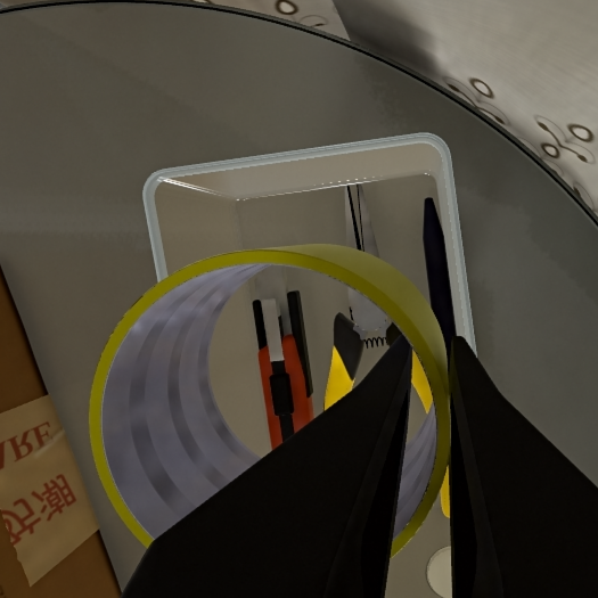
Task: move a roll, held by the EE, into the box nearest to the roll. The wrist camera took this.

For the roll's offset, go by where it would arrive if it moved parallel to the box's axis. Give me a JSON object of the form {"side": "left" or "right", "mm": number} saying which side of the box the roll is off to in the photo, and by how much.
{"side": "left", "mm": 1.0}
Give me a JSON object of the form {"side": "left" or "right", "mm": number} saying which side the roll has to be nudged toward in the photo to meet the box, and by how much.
{"side": "right", "mm": 1.0}
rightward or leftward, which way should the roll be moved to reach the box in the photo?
rightward
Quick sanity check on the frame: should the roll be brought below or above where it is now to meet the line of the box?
Below
